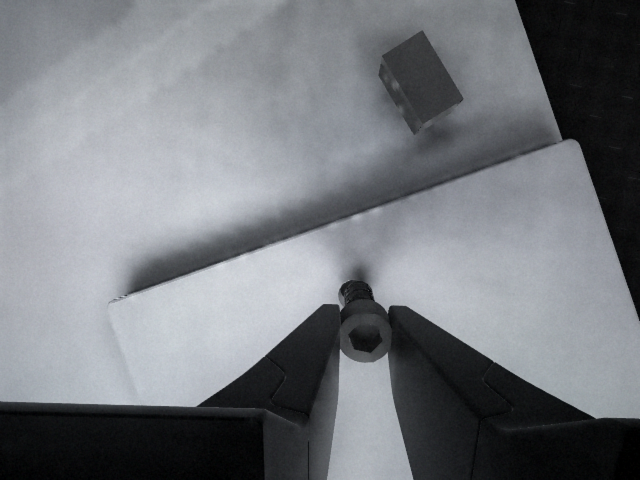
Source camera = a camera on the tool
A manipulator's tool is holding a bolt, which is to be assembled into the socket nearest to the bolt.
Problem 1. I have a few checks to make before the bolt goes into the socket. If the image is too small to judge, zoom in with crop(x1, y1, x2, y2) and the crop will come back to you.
crop(310, 240, 410, 340)
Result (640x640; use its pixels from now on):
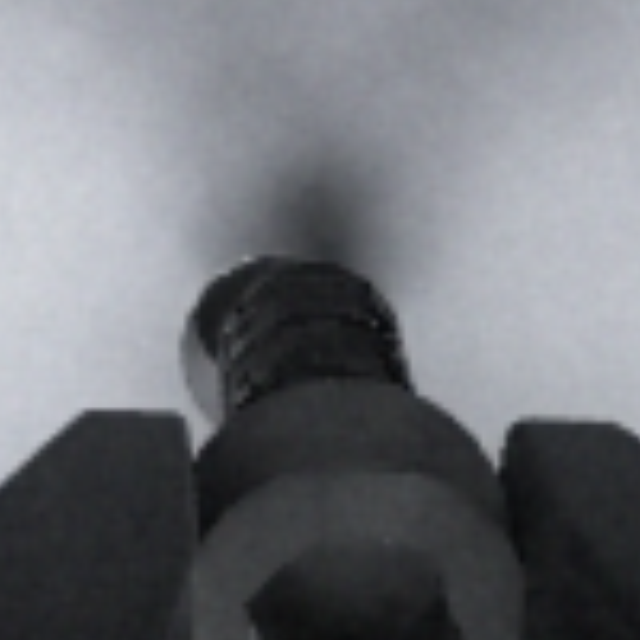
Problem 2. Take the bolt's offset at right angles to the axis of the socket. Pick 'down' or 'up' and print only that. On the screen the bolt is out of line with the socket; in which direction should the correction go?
down
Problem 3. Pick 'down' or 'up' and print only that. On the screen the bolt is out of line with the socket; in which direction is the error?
up
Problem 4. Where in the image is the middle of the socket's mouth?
(279,352)
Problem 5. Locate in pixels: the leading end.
(308,344)
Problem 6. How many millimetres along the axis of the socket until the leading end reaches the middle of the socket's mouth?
Unclear when looking along the axis: roughly 2 to 16 mm. A look from the side would help.
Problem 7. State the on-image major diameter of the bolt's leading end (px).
185
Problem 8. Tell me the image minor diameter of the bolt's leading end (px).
171
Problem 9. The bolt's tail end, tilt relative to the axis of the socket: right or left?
Right
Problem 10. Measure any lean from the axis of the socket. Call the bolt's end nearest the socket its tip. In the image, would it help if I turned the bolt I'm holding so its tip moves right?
Yes
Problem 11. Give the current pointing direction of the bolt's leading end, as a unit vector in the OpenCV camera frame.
[0.03, -0.23, 0.97]
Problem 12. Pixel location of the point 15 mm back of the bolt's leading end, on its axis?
(330,477)
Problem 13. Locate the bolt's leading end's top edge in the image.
(309,256)
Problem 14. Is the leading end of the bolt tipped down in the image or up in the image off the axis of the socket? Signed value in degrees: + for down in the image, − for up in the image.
-11
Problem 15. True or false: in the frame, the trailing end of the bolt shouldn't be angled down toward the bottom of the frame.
True
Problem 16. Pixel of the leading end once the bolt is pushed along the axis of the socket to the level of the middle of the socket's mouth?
(307,328)
